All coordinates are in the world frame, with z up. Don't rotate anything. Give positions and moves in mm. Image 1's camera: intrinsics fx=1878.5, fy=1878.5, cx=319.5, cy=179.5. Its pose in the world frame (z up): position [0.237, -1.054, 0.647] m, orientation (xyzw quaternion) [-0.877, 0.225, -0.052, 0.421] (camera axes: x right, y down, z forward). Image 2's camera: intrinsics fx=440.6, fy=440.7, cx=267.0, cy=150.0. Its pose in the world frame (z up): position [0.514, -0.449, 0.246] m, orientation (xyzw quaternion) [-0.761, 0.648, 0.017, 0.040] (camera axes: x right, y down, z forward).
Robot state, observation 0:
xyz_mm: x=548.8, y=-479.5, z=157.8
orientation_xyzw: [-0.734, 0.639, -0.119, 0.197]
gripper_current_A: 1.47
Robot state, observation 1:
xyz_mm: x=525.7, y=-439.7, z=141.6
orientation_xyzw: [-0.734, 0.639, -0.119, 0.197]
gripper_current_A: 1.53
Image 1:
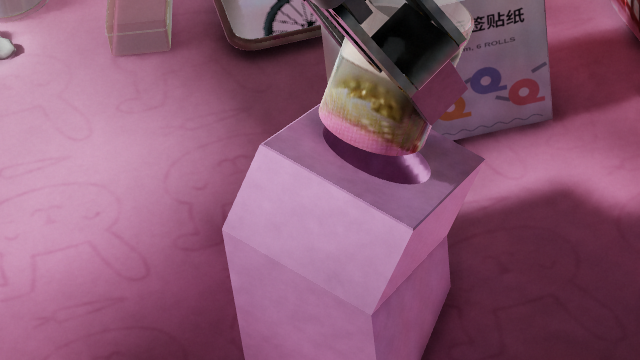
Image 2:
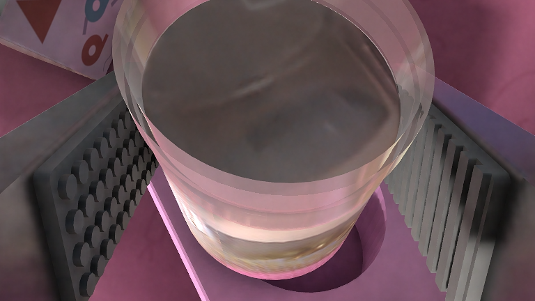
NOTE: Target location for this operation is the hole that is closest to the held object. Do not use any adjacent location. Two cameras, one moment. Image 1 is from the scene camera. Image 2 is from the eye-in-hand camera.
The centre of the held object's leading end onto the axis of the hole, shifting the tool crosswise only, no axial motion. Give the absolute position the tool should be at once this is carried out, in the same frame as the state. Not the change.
x=526.8, y=-449.2, z=140.9
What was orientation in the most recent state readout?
[-0.734, 0.639, -0.119, 0.197]
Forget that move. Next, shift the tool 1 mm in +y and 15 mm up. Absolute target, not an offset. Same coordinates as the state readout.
x=525.7, y=-438.7, z=156.6
